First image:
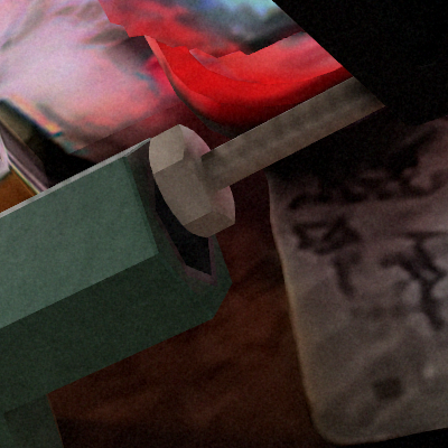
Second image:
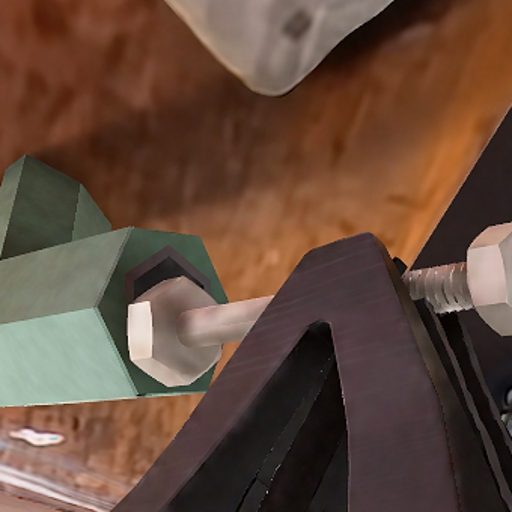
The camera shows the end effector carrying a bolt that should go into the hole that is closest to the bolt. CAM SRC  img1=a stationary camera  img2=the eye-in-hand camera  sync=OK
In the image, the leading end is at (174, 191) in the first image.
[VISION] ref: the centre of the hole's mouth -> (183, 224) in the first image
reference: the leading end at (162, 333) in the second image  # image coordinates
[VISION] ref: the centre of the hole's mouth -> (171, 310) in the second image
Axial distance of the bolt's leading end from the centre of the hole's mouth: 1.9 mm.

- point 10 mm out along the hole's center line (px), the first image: (240, 197)
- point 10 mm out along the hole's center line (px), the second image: (214, 303)
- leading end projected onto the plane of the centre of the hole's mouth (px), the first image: (164, 196)
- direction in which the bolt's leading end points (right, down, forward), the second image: [-0.74, 0.19, 0.65]
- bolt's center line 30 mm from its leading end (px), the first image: (351, 100)
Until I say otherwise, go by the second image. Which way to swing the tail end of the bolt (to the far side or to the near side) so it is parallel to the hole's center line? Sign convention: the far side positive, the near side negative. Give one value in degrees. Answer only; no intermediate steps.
1
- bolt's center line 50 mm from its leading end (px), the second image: (426, 291)
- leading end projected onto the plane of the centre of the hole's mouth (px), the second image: (154, 334)
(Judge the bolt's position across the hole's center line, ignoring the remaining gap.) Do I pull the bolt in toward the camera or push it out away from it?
Push it out away from the camera, 4.3 mm.
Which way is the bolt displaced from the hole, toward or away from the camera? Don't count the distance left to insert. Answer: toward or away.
toward
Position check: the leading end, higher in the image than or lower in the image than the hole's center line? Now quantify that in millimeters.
lower, 3.4 mm
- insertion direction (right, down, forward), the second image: [-0.75, 0.18, 0.63]
